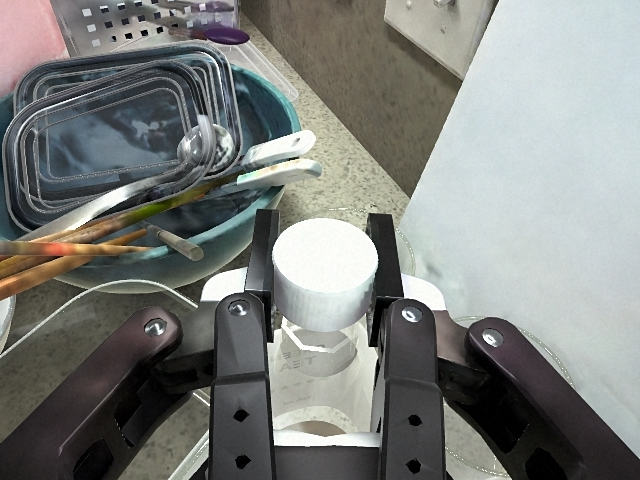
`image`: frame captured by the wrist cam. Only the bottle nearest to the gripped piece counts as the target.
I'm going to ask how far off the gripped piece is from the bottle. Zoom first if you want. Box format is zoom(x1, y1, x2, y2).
zoom(210, 190, 410, 390)
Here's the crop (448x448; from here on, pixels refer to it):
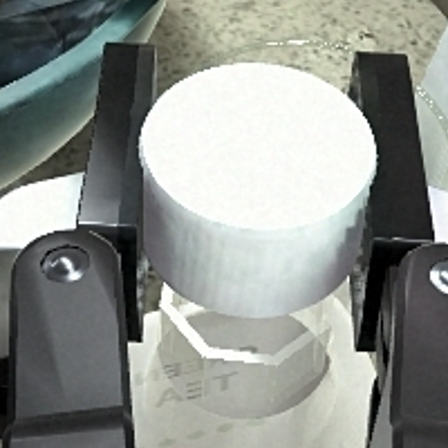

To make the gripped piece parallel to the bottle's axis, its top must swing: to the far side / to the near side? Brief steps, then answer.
Lower end at (250, 226)
10 mm back along its center line: (255, 176)
If it were straight, that would be at (254, 181)
The difference has a component of 5.3 px to the far side
At about 6.11 px/mm, that's 5.3 / 6.11 = 0.9 mm
Its top leans asin(0.9 / 10) = 5° that way, so its lower end points to the near side
Answer: Near side

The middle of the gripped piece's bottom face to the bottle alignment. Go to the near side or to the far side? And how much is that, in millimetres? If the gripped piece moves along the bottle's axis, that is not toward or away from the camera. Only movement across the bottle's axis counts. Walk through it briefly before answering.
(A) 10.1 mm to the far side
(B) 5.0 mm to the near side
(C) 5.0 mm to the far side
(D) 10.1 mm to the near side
Lower end at (250, 226), bottle at (249, 285)
Gap along the axis ≈ 6.9 mm
Pushed straight on, it lands at (248, 254)
Its miss has a component of 30.3 px to the far side
Scale that way ≈ 6.07 px/mm
Offset = 30.3 / 6.07 = 5.0 mm
Answer: B

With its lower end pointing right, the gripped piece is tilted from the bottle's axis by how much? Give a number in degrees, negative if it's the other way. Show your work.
Lower end at (250, 226)
10 mm back along its center line: (255, 176)
If it were straight, that would be at (254, 181)
The difference has a component of 0.9 px right
At about 7.73 px/mm, that's 0.9 / 7.73 = 0.1 mm
Its top leans asin(0.1 / 10) = 1° that way, so its lower end points left
Answer: -1
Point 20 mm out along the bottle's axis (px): (256, 198)
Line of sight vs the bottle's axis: 32°
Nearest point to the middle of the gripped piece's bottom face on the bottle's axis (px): (251, 257)
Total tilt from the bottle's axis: 5°
